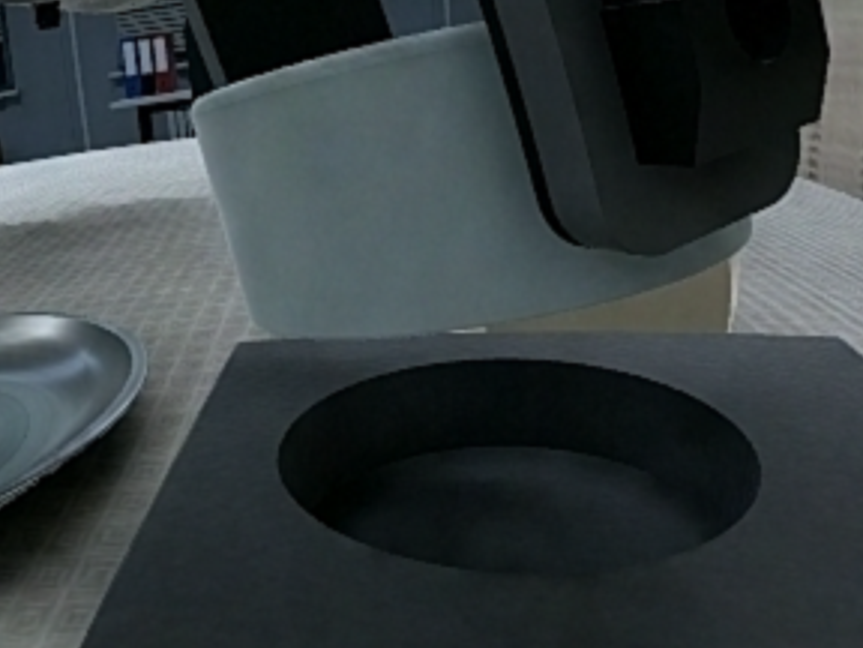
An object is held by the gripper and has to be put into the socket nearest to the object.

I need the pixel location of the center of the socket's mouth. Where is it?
[520, 440]
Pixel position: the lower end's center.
[496, 253]
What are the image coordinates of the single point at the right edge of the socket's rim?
[754, 449]
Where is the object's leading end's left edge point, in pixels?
[258, 298]
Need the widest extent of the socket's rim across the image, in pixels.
483
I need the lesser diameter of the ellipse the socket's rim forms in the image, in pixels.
215
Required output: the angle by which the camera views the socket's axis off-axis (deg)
65
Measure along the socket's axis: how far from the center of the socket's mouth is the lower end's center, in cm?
2.09 cm
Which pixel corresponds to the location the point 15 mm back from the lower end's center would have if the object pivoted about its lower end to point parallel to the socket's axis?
[493, 106]
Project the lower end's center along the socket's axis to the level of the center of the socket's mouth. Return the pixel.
[496, 439]
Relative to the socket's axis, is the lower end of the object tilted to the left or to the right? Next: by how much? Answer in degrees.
10° right
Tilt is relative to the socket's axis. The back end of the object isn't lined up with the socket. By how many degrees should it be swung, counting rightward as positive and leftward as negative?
+10°
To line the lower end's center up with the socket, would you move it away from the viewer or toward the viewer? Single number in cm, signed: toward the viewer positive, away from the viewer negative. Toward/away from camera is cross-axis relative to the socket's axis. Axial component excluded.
+0.01
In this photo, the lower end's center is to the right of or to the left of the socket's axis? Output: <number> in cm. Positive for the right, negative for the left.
-0.26
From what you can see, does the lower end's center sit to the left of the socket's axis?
yes
